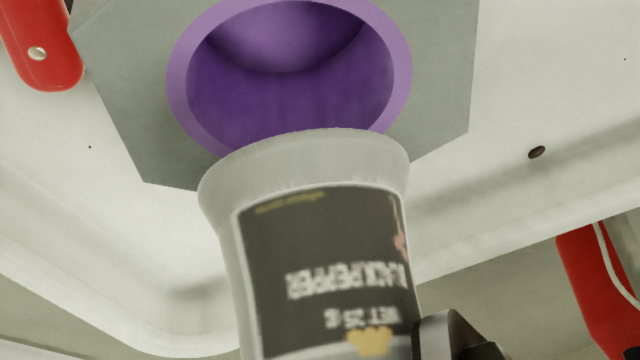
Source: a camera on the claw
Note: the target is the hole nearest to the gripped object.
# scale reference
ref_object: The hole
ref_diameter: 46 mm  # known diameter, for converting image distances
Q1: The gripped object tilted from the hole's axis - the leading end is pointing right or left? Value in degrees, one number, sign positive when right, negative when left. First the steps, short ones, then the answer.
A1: Leading end at [303, 178]
30 mm back along its center line: [329, 319]
If it were straight, that would be at [318, 305]
The difference has a component of 9.6 px right
At about 5.38 px/mm, that's 9.6 / 5.38 = 1.8 mm
Its back end leans asin(1.8 / 30) = 3° that way, so its leading end points left
Final answer: -3
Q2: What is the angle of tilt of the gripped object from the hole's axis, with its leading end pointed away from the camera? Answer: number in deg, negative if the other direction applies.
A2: -16
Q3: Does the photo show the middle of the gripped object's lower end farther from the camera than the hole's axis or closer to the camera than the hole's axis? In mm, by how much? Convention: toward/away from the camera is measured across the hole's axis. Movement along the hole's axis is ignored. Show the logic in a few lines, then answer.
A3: Leading end at [303, 178], hole at [291, 89]
Gap along the axis ≈ 20.3 mm
Pushed straight in, it lands at [295, 111]
Its miss has a component of 22.5 px farther from the camera
Scale that way ≈ 3.27 px/mm
Offset = 22.5 / 3.27 = 6.9 mm
Final answer: 6.9 mm farther
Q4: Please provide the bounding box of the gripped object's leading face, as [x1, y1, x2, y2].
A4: [197, 125, 407, 219]
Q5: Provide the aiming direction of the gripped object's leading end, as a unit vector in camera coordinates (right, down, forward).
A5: [-0.17, -0.90, 0.40]
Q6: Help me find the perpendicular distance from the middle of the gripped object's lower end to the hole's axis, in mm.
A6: 6.9
